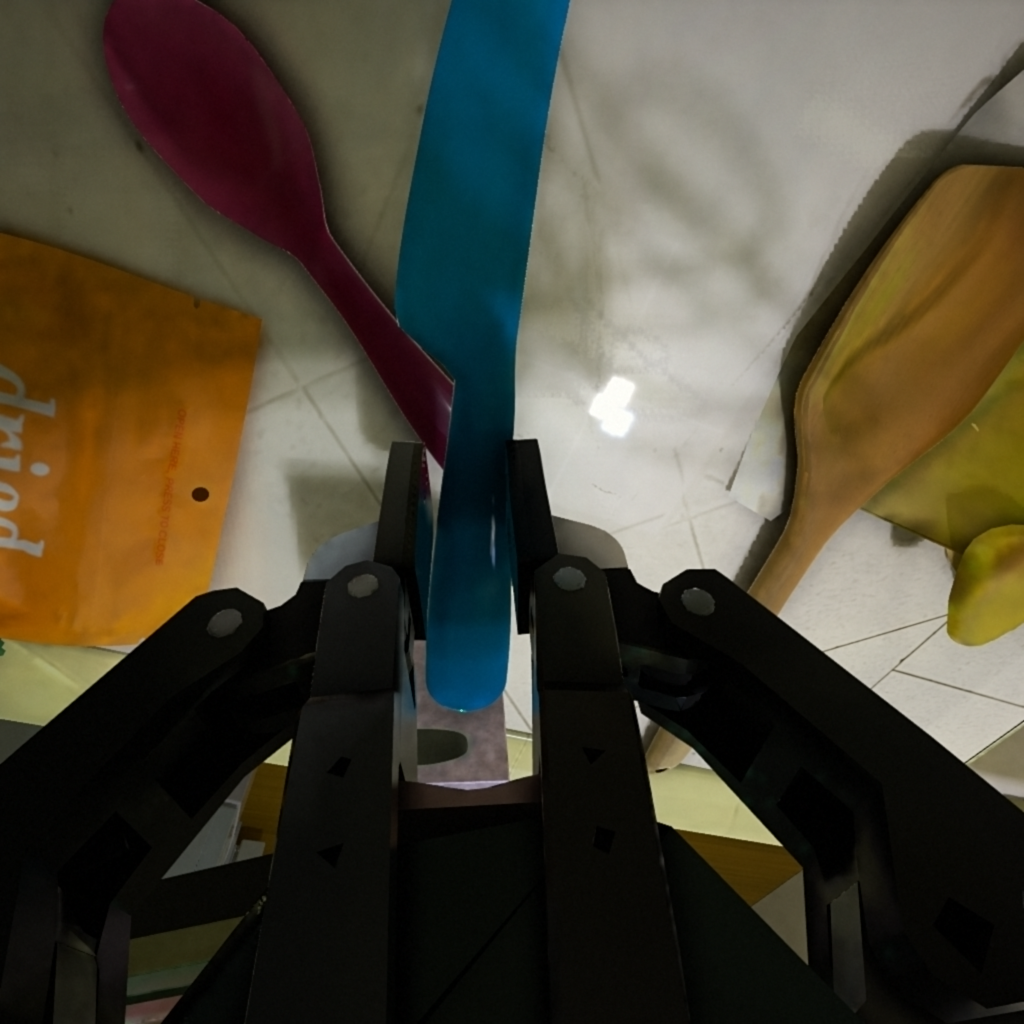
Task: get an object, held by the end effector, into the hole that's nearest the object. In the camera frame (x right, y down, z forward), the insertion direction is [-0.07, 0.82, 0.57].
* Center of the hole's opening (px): (421, 746)
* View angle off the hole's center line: 33.1°
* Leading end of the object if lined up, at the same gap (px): (420, 720)
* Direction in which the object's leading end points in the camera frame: [-0.08, 0.85, 0.52]
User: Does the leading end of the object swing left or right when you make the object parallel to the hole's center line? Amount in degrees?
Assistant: Right, 0.4°
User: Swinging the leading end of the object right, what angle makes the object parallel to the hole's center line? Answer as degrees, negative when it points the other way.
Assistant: 0.4
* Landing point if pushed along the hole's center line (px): (464, 733)
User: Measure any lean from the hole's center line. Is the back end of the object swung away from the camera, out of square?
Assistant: Yes
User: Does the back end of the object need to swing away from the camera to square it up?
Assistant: No
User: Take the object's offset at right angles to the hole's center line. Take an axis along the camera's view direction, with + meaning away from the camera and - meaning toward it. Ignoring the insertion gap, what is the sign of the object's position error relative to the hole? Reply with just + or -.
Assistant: +
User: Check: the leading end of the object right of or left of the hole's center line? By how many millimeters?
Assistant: Right, 13 mm
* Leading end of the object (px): (465, 706)
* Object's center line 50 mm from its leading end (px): (472, 568)
